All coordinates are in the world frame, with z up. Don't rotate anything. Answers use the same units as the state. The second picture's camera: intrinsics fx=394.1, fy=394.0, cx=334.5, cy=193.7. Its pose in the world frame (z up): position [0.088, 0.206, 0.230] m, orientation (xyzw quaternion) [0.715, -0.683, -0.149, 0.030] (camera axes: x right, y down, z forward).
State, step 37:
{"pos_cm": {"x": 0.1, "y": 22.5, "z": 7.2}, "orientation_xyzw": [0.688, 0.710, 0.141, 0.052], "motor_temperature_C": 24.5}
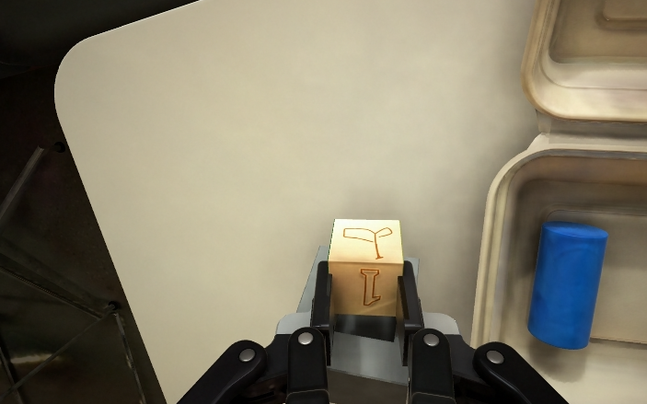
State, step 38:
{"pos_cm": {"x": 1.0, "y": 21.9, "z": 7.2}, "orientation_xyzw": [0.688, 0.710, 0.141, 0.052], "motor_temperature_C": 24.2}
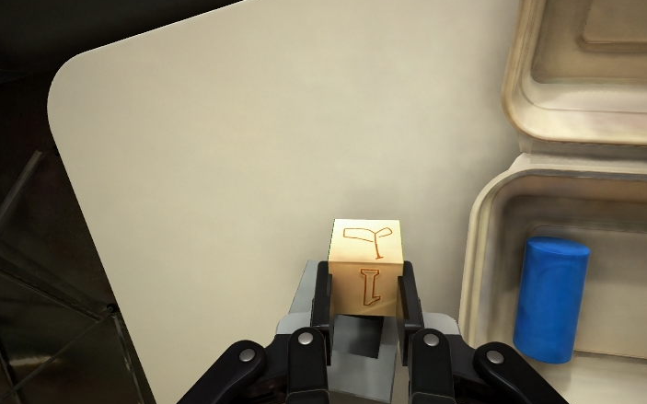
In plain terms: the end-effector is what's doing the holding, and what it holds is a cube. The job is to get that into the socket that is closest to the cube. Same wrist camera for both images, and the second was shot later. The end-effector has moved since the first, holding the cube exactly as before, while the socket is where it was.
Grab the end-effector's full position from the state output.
{"x": 1.0, "y": 21.9, "z": 7.2}
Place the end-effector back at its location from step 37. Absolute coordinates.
{"x": 0.1, "y": 22.5, "z": 7.2}
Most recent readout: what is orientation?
[0.688, 0.710, 0.141, 0.052]
